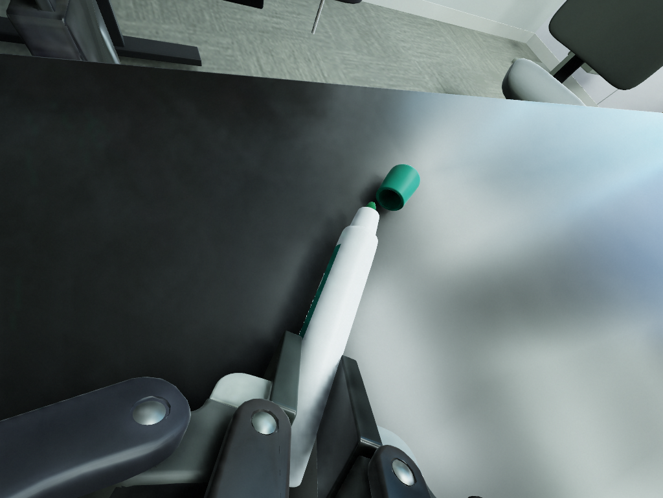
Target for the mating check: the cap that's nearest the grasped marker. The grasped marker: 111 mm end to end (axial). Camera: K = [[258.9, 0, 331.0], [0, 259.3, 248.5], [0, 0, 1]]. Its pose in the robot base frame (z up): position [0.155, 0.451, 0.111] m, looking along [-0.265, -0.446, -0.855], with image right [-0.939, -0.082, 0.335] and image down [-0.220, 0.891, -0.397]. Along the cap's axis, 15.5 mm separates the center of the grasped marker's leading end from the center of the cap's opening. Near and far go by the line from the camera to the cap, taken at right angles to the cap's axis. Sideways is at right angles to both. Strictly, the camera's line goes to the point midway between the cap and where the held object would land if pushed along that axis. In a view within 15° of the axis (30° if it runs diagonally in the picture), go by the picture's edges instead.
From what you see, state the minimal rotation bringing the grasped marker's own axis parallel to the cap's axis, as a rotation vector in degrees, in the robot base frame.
[2, -1, -15]

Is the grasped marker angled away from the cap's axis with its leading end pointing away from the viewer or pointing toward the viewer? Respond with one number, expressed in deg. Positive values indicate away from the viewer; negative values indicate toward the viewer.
-3

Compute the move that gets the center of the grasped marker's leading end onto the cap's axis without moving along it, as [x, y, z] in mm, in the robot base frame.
[-5.3, 3.0, -5.4]

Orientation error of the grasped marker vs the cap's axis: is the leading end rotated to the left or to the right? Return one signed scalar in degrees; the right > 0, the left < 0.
-14

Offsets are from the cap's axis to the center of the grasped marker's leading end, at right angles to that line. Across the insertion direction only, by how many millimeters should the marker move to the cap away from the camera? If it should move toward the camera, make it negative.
+5.7 mm

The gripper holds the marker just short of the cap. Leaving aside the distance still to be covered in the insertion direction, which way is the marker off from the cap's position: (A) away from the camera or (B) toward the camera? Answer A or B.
B
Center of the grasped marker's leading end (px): [372, 203]
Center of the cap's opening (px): [389, 199]
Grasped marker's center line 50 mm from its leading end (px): [339, 292]
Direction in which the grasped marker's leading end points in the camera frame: [0.34, -0.82, 0.46]
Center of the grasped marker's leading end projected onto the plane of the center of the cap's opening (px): [385, 186]
